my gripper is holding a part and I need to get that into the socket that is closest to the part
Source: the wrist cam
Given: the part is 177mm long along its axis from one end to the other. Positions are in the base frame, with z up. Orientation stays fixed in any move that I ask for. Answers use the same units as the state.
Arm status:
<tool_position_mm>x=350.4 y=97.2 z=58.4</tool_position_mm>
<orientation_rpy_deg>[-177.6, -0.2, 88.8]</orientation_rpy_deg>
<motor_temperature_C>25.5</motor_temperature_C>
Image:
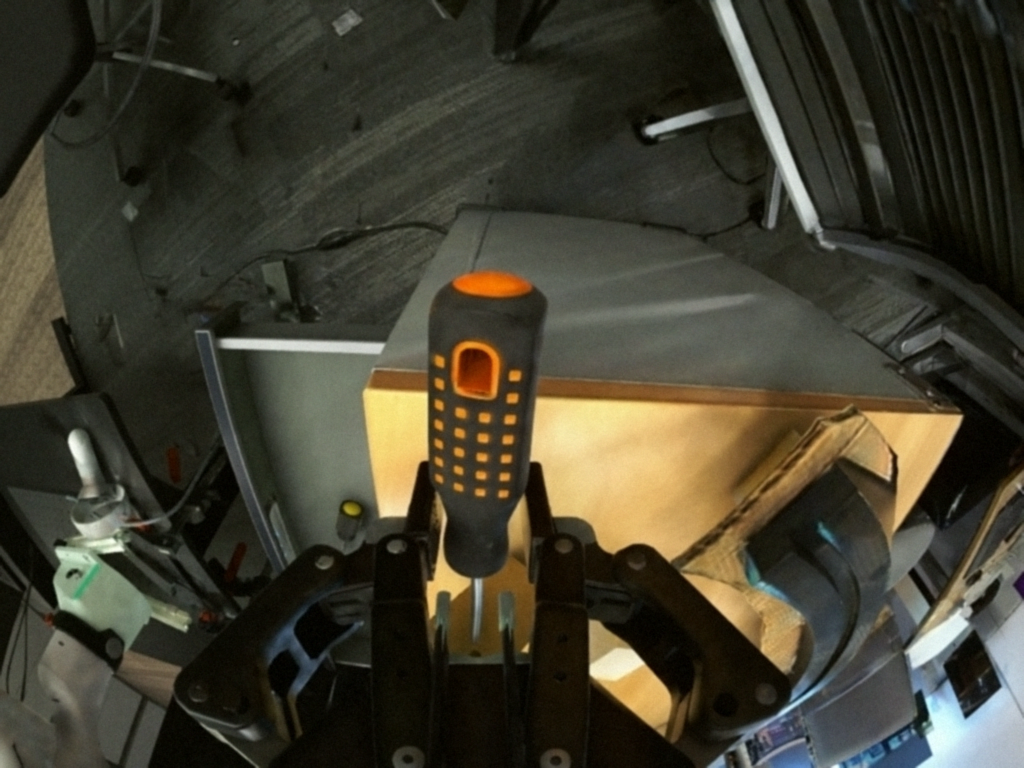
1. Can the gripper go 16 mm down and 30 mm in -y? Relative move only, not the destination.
x=0.0 y=-30.0 z=-16.0
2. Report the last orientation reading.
[-177.6, -0.2, 88.8]
